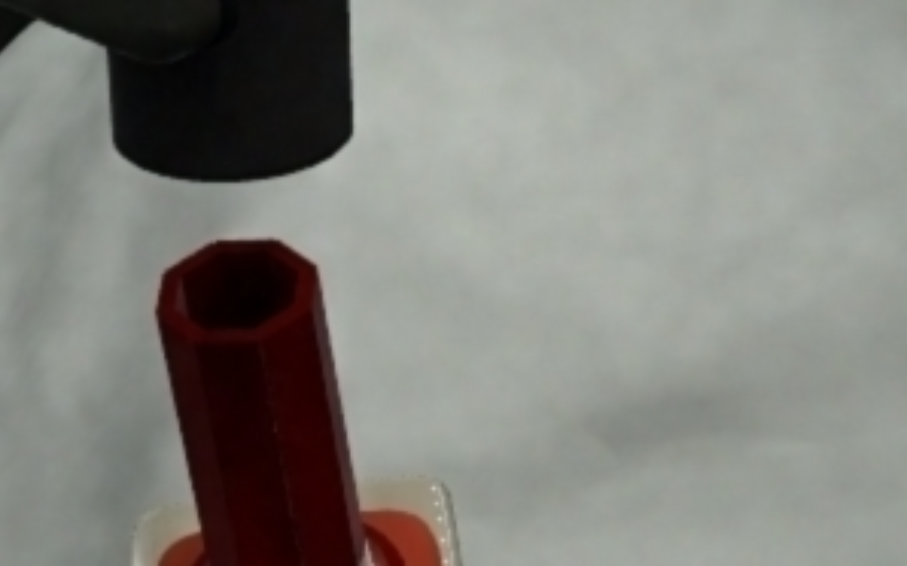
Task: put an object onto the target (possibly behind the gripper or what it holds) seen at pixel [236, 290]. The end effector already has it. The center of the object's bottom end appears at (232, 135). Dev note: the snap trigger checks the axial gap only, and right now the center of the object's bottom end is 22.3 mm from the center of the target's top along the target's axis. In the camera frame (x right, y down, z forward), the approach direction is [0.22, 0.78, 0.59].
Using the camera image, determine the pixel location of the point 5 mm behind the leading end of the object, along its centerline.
(229, 69)
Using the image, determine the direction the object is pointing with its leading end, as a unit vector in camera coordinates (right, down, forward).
[0.10, 0.91, 0.40]
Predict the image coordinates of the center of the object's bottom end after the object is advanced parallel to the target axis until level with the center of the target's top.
(276, 372)
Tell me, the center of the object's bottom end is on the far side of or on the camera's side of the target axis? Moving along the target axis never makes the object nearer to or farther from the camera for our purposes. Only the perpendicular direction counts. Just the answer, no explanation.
camera's side
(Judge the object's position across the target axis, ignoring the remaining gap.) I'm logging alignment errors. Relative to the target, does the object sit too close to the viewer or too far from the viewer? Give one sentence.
It sits too close to the viewer.
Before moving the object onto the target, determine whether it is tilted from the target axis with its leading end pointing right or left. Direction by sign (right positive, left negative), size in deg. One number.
-7.1
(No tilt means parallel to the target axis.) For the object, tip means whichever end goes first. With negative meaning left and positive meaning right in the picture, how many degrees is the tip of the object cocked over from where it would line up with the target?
-7.1°
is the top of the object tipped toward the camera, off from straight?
no
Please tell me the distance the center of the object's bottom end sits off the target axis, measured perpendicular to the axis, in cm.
1.0 cm
